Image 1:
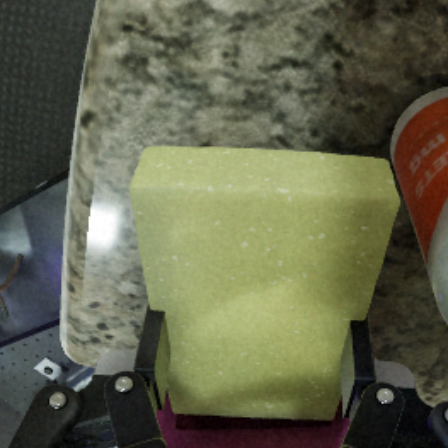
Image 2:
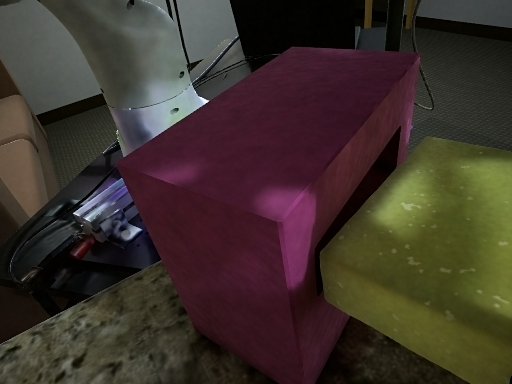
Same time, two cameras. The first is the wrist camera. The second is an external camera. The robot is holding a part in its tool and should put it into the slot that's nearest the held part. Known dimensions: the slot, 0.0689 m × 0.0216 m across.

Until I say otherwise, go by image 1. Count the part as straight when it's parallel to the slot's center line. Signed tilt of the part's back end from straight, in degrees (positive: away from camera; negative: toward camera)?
-5°

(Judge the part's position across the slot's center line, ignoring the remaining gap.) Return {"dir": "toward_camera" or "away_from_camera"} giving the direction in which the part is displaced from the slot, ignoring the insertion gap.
{"dir": "away_from_camera"}

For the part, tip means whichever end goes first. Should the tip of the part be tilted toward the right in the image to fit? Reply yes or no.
yes
